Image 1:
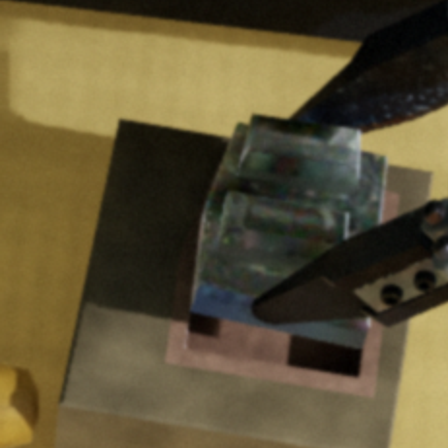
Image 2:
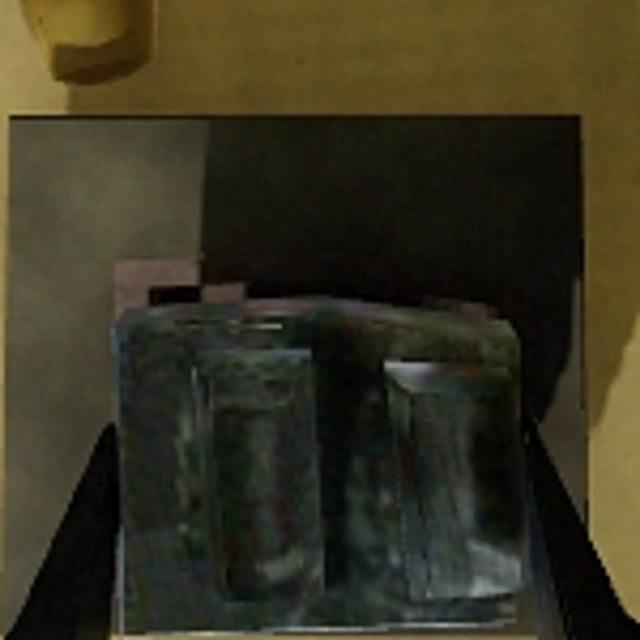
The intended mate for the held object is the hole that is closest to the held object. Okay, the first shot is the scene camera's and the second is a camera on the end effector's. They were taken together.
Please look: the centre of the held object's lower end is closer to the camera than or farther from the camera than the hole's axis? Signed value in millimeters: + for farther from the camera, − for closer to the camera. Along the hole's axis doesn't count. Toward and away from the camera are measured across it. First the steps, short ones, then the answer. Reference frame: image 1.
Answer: Image 1: leading end at (286, 246), hole at (284, 275)
Image 2: leading end at (319, 444), hole at (321, 422)
Let g be the gap along the axis, d the offset away from image 1's camera, and s the offset to the right in image 1
s ≈ -0.3 mm
In image 1 it looks 7.2 mm out along the axis: 0.62 g + 0.79 d = 7.2
In image 2 it looks -0.2 mm across the axis (right is positive): 1.0 d + 0.06 s = -0.2
Solving: g = 11.8 mm, d = -0.2 mm
Answer: -0.2
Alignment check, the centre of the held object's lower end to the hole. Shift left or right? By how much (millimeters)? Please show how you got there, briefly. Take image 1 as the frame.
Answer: Leading end at (286, 246), hole at (284, 275)
Gap along the axis ≈ 12.0 mm
Pushed straight in, it lands at (282, 276)
Its miss has a component of 1.3 px left
Scale that way ≈ 4.09 px/mm
Offset = 1.3 / 4.09 = 0.3 mm
Answer: 0.3 mm right
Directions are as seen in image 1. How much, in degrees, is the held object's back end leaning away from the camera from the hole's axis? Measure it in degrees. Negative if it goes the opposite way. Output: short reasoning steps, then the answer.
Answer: Leading end at (286, 246)
10 mm back along its center line: (294, 221)
If it were straight, that would be at (290, 220)
The difference has a component of 0.1 px closer to the camera
At about 3.24 px/mm, that's 0.1 / 3.24 = 0.0 mm
Its back end leans asin(0.0 / 10) = 0° that way
Answer: 0
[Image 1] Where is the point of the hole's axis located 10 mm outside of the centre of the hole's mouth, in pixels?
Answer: (287, 250)
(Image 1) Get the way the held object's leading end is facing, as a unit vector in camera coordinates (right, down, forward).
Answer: [-0.26, 0.57, 0.78]
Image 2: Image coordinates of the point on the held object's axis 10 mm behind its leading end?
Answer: (318, 475)
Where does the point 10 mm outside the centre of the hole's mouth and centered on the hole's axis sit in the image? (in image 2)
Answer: (320, 442)
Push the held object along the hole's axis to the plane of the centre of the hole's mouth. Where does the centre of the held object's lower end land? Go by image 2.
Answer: (320, 420)
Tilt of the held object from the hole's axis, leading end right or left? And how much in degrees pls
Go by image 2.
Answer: 0°
